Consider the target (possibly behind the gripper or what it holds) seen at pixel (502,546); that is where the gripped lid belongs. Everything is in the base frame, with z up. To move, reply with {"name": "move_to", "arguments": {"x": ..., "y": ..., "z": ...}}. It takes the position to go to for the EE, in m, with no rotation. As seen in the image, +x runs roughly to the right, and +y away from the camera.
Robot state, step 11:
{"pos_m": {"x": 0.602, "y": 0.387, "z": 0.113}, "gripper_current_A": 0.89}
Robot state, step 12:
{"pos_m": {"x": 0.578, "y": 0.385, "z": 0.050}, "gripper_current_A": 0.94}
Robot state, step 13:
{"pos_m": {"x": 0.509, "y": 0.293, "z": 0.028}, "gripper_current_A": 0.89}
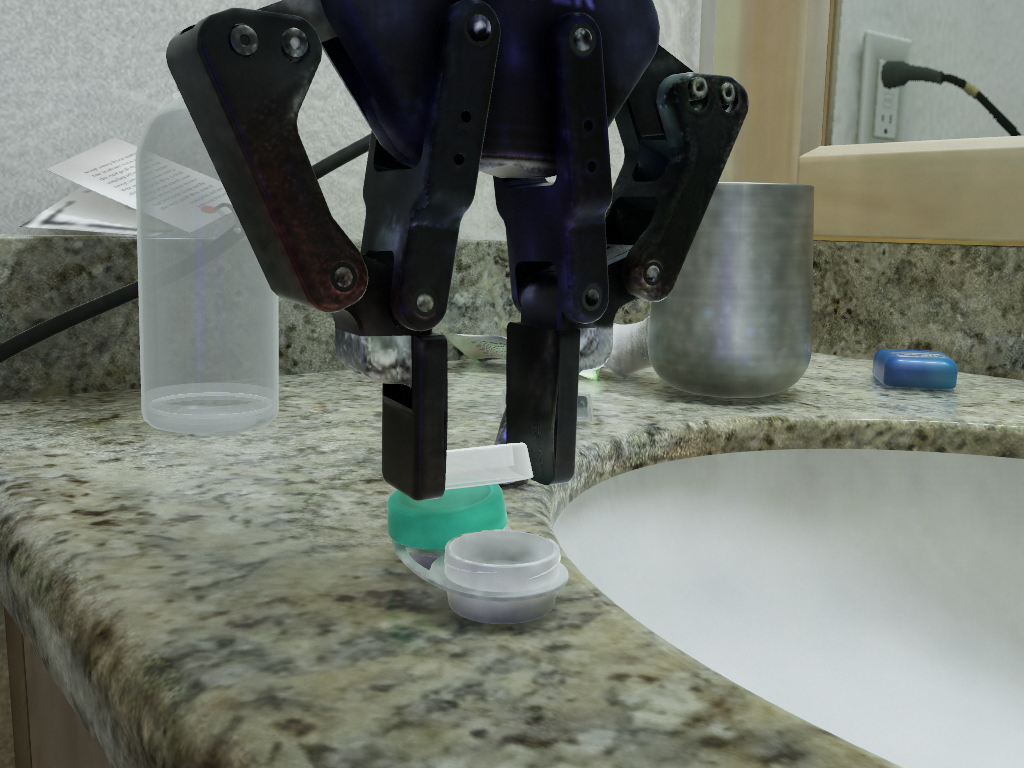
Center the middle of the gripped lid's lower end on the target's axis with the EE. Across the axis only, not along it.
{"name": "move_to", "arguments": {"x": 0.516, "y": 0.280, "z": 0.028}}

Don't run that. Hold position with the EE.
{"name": "move_to", "arguments": {"x": 0.509, "y": 0.293, "z": 0.028}}
